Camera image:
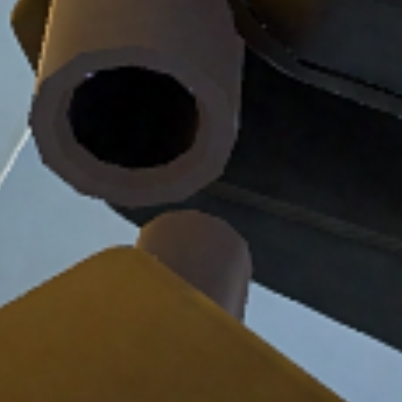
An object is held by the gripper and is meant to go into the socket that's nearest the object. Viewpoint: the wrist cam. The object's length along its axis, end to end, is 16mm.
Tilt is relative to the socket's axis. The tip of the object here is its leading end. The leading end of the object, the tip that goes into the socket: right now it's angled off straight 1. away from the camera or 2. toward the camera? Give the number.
1
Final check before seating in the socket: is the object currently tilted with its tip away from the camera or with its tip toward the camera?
It is tilted with its tip 4° away from the camera.
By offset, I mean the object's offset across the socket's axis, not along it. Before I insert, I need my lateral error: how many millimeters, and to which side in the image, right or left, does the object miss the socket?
3.0 mm, right
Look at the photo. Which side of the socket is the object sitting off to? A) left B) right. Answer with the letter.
B
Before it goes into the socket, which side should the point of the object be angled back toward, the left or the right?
It should be angled back toward the left.
